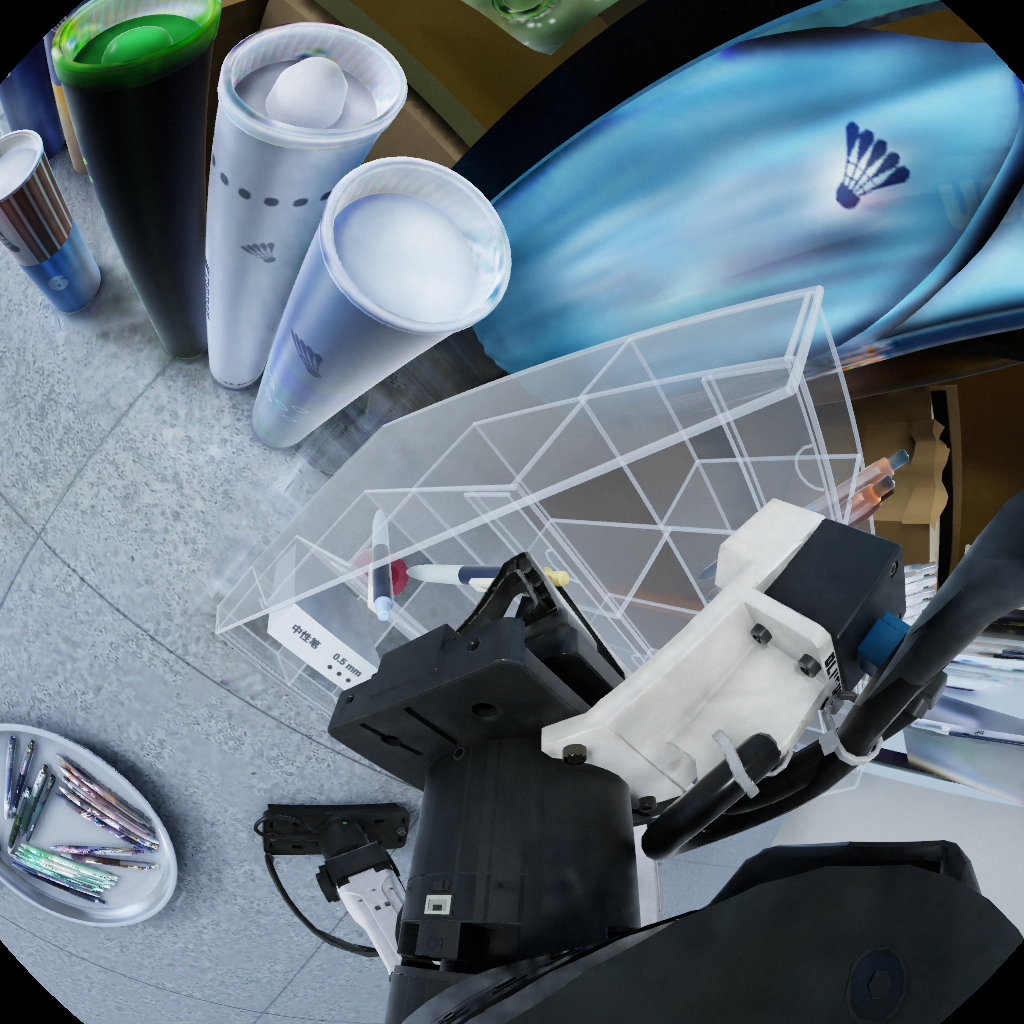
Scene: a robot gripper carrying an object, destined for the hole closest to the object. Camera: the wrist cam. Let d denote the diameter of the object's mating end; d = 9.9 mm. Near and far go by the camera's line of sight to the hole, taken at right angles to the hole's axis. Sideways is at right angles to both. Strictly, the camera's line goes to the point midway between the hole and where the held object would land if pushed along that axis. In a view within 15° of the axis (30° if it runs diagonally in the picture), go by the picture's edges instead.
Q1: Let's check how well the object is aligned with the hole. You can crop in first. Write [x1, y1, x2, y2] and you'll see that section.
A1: [340, 520, 440, 620]
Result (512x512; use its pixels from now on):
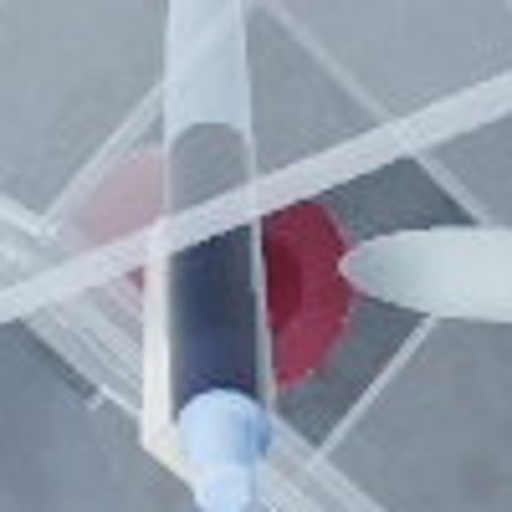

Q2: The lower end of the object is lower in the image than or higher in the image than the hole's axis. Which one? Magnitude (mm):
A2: 7.5 mm higher

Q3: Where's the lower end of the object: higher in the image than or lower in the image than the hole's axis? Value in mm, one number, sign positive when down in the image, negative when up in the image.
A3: -7.5

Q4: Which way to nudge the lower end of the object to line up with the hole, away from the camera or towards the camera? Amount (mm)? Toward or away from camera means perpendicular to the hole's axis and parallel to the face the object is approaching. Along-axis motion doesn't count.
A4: 6.7 mm towards

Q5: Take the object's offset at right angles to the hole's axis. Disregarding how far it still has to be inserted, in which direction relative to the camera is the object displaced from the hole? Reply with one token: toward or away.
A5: away
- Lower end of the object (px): [347, 265]
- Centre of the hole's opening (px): [252, 287]
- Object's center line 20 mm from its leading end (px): [416, 269]
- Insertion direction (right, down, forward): [-0.57, -0.03, 0.82]
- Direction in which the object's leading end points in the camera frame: [-0.61, 0.09, 0.79]
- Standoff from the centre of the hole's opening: 10.9 mm
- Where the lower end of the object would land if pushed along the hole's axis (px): [317, 253]
